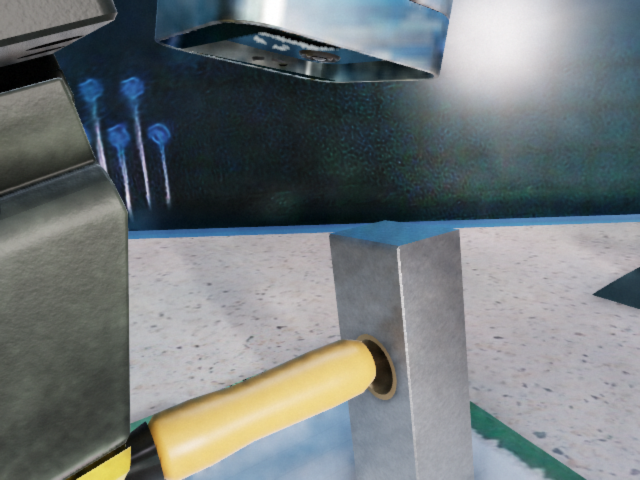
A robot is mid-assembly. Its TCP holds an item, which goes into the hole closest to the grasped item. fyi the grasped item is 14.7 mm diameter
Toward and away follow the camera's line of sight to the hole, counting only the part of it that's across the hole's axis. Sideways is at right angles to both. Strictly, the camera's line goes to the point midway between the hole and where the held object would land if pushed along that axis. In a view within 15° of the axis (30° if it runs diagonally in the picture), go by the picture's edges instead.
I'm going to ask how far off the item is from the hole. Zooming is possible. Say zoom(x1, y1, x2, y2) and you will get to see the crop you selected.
zoom(180, 170, 490, 480)
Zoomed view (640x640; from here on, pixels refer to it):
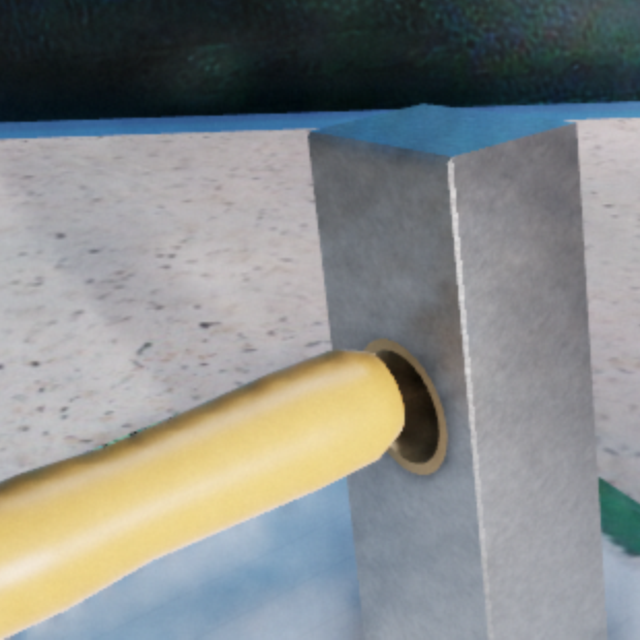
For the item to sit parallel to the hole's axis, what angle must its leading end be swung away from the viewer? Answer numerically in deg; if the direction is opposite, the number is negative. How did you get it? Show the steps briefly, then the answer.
If it were straight, the item would be seen about 59° from end-on
It's seen about 61° from end-on
Its tail end leans 61 - 59 = 2° away from the viewer, so its leading end points toward the viewer
=> +2
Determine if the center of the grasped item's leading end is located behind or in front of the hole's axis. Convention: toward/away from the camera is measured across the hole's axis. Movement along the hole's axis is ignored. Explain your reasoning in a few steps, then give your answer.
Leading end at (383, 391), hole at (400, 406)
Gap along the axis ≈ 5.3 mm
Pushed straight in, it lands at (415, 377)
Its miss has a component of 25.6 px toward the viewer
Scale that way ≈ 4.09 px/mm
Offset = 25.6 / 4.09 = 6.3 mm
=> in front
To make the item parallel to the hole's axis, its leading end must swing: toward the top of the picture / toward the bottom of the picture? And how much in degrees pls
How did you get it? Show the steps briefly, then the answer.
Leading end at (383, 391)
30 mm back along its center line: (169, 484)
If it were straight, that would be at (172, 478)
The difference has a component of 4.8 px toward the bottom of the picture
At about 9.2 px/mm, that's 4.8 / 9.2 = 0.5 mm
Its tail end leans asin(0.5 / 30) = 1° that way, so its leading end points toward the top of the picture
=> down, 1°
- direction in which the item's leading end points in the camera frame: [0.85, -0.24, 0.47]
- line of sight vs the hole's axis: 58°
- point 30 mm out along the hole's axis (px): (203, 490)
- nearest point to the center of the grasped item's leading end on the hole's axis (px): (368, 420)
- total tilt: 3°
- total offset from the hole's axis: 6.8 mm
